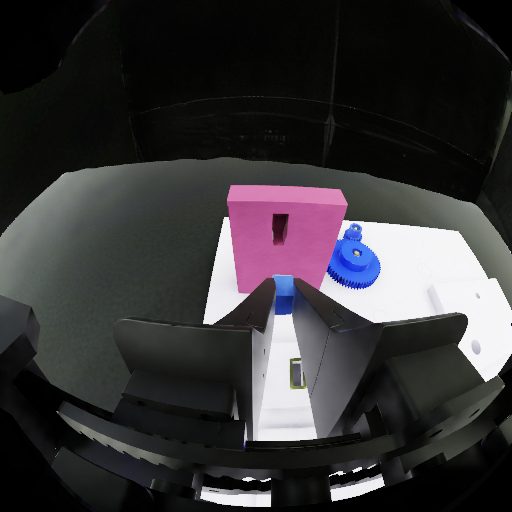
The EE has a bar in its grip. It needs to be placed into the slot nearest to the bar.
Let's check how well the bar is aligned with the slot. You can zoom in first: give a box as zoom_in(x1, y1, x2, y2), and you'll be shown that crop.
zoom_in(180, 160, 360, 340)
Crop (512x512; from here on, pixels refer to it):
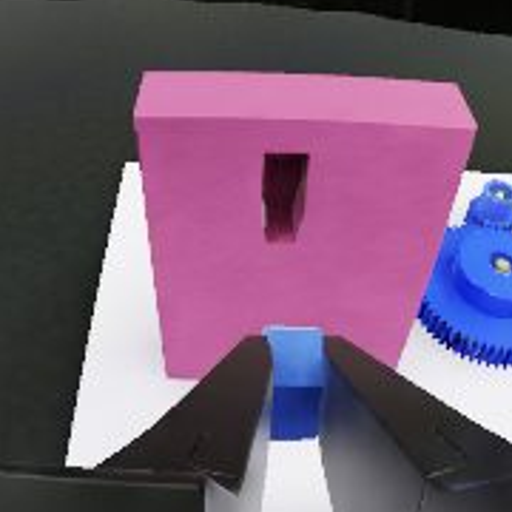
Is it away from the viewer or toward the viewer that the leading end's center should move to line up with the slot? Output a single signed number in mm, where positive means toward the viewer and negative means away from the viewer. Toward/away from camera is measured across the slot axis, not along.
+0.1
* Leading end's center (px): [288, 324]
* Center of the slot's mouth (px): [283, 200]
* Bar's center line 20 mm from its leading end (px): [290, 429]
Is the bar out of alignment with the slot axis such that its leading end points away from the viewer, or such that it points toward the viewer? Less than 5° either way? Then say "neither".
Toward
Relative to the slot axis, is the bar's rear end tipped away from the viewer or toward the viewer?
Away
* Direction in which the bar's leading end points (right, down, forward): [0.02, -0.90, 0.44]
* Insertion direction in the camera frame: [0.04, -0.74, 0.68]
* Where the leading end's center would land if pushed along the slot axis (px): [282, 201]
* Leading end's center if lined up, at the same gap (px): [289, 324]
